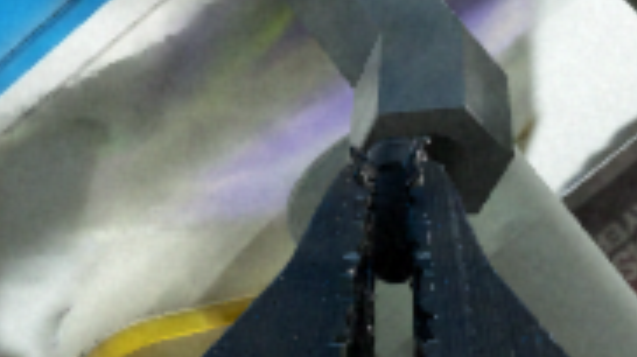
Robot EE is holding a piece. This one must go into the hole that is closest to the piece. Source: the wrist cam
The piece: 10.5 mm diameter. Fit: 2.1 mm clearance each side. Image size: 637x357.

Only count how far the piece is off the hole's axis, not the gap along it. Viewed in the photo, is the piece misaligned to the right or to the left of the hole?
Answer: Left
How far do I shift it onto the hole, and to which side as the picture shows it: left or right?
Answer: 5.5 mm to the right
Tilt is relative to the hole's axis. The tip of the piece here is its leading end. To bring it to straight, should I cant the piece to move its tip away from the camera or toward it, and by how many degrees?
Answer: Tip toward the camera, 10°
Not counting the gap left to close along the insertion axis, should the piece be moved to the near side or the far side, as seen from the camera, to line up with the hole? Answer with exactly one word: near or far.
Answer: far
